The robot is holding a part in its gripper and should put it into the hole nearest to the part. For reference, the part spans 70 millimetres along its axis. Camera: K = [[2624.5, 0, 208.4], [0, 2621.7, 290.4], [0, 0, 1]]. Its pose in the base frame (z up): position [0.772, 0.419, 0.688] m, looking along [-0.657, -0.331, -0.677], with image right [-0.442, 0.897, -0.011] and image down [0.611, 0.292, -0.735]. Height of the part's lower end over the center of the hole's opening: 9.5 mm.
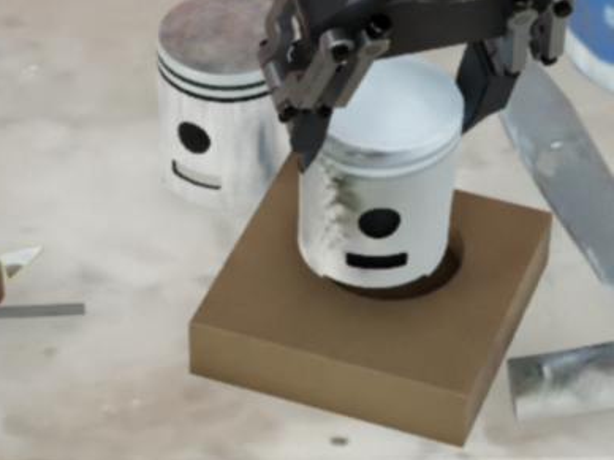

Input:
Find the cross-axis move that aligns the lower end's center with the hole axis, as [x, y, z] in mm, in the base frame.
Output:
[-8.8, 3.6, 0.0]
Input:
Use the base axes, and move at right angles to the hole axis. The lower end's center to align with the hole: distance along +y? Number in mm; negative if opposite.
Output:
3.6
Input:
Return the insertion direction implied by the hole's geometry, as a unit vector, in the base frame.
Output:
[0.00, 0.00, -1.00]
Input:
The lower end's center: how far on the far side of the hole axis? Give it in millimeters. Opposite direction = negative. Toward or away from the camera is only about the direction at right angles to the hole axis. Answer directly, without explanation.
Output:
-6.9
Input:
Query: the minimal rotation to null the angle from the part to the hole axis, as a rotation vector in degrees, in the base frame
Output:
[1, 0, 0]
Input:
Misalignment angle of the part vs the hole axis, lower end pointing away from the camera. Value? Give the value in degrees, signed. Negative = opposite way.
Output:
1
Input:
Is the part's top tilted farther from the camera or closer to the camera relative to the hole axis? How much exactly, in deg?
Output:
1 deg closer
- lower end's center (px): (372, 240)
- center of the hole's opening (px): (389, 248)
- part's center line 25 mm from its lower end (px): (375, 190)
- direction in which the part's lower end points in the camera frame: [-0.01, 0.73, 0.69]
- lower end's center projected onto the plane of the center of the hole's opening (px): (371, 259)
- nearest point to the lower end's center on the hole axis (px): (390, 229)
